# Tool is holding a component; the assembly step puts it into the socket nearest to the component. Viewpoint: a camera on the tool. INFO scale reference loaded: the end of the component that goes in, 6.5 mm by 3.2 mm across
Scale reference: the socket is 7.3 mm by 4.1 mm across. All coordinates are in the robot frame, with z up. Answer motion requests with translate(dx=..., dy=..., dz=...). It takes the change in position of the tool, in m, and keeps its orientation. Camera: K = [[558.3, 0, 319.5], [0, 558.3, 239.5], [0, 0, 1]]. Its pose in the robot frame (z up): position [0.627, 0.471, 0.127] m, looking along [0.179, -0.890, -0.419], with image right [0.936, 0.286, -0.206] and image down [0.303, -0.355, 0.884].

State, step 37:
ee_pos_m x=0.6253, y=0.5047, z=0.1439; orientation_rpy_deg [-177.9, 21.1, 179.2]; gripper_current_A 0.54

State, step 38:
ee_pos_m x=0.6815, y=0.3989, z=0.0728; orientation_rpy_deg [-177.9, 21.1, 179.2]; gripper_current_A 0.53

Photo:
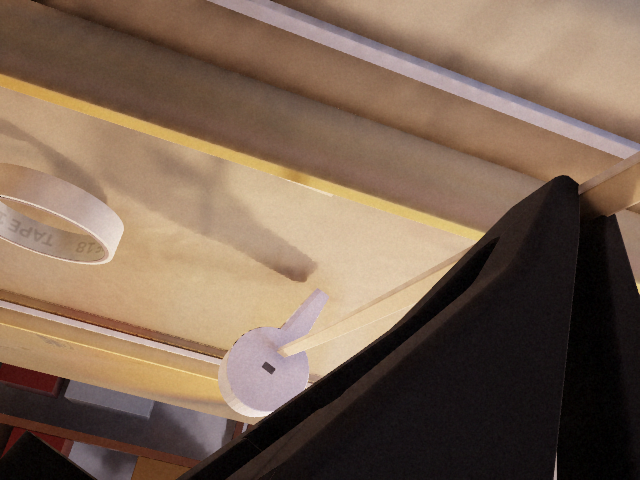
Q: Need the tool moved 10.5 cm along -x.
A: translate(dx=-0.1050, dy=0.0000, dz=0.0000)

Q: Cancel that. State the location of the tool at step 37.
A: x=0.6253, y=0.5047, z=0.1439

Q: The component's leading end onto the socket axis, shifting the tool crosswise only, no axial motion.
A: translate(dx=-0.0047, dy=0.0000, dz=0.0097)
